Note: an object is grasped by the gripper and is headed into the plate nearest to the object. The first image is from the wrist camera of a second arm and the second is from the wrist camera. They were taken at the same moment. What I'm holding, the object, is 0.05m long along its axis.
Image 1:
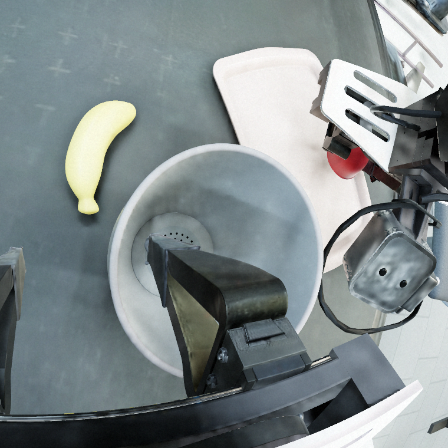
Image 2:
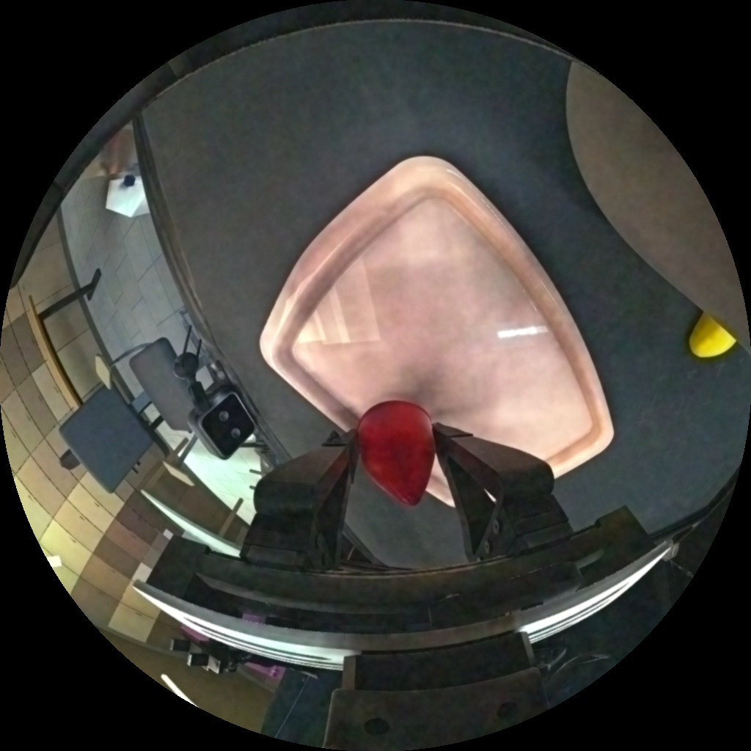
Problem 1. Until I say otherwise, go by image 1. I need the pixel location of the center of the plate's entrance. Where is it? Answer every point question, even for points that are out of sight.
(310, 151)
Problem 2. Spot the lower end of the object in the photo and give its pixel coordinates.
(342, 158)
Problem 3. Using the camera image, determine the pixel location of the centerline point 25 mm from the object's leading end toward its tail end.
(354, 149)
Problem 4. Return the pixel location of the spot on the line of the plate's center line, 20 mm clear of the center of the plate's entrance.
(323, 146)
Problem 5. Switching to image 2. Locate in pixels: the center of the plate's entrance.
(458, 406)
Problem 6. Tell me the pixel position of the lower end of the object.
(395, 427)
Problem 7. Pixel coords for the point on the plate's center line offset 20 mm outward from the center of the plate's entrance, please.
(458, 432)
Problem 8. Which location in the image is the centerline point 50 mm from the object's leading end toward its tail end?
(404, 507)
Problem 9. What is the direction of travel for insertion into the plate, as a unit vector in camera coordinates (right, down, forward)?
[0.23, -0.56, 0.80]
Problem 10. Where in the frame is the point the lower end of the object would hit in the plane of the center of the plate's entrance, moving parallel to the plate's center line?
(399, 413)
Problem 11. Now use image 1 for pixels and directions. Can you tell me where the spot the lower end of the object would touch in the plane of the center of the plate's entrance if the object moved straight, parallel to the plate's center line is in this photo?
(335, 161)
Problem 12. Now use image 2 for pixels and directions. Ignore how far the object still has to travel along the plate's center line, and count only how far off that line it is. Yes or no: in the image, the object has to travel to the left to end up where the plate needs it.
No
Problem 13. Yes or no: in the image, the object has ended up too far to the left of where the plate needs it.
Yes
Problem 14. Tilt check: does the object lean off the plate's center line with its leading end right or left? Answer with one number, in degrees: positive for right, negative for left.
-14
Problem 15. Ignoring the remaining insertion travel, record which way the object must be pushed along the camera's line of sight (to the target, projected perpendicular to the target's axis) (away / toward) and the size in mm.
Toward, 10.3 mm
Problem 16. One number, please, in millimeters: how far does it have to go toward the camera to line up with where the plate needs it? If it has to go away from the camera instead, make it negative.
+10.3 mm
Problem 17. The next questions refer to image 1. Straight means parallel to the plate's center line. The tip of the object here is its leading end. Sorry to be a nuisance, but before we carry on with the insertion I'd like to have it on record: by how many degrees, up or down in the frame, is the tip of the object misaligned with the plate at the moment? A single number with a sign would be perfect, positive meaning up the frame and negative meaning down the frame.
-10°
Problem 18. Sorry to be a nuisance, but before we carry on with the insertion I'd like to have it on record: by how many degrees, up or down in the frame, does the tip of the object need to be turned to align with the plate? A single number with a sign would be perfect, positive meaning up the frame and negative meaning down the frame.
+10°
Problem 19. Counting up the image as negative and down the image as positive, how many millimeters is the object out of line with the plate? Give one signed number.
+16.7 mm
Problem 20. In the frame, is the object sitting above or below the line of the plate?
Below
